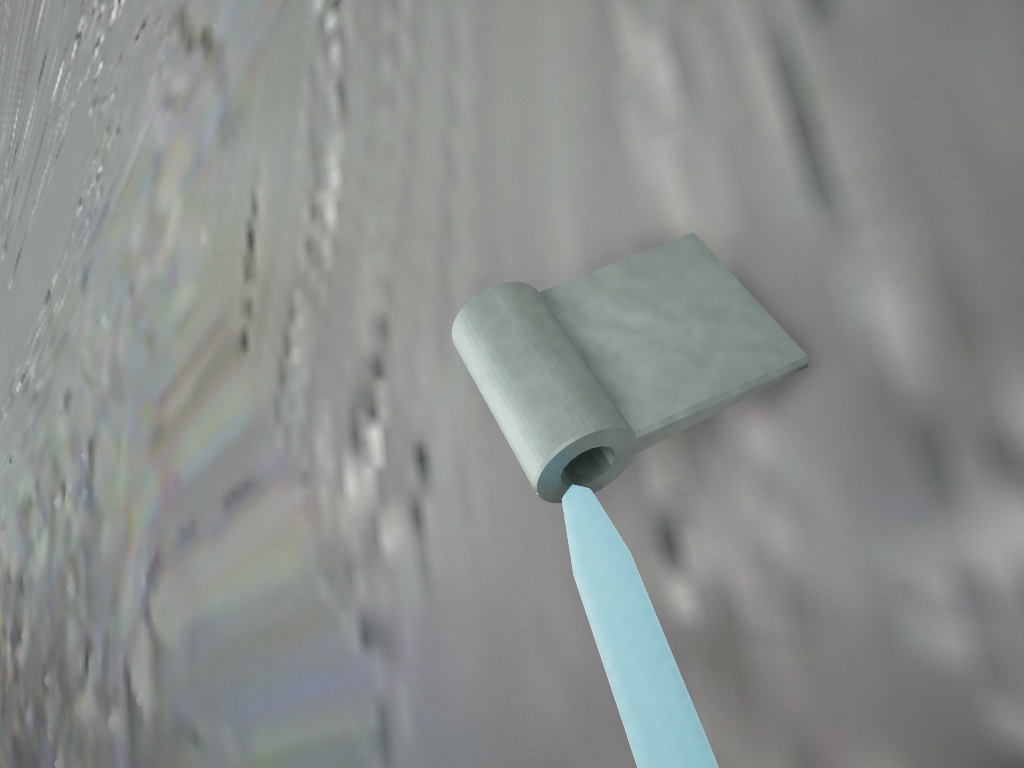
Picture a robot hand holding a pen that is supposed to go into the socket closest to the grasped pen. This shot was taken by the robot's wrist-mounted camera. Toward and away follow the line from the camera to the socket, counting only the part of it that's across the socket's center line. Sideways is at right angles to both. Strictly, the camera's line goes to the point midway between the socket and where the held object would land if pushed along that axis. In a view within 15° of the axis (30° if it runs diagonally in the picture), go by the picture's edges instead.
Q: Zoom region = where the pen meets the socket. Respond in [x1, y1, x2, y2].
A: [450, 380, 700, 630]
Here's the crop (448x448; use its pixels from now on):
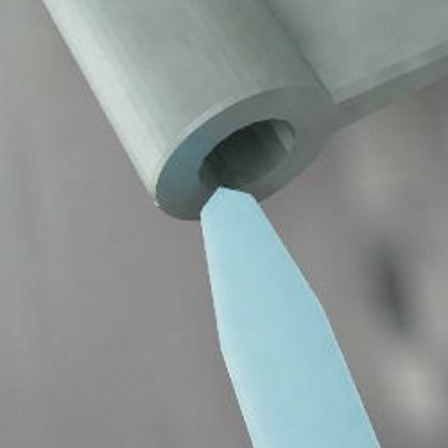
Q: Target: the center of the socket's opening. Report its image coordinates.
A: [247, 155]
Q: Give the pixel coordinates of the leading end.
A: [219, 186]
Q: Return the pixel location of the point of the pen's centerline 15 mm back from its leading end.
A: [281, 353]
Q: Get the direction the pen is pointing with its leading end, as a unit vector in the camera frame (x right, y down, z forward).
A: [-0.25, -0.73, 0.63]
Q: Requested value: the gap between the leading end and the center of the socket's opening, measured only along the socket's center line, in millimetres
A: 1.1 mm
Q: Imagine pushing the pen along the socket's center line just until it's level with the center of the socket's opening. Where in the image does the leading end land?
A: [212, 175]
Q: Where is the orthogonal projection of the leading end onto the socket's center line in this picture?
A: [253, 166]
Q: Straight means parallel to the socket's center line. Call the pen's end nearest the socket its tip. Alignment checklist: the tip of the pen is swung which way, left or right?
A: right
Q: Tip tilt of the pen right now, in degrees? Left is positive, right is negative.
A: -9°
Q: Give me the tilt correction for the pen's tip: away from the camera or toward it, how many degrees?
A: Toward the camera, 4°
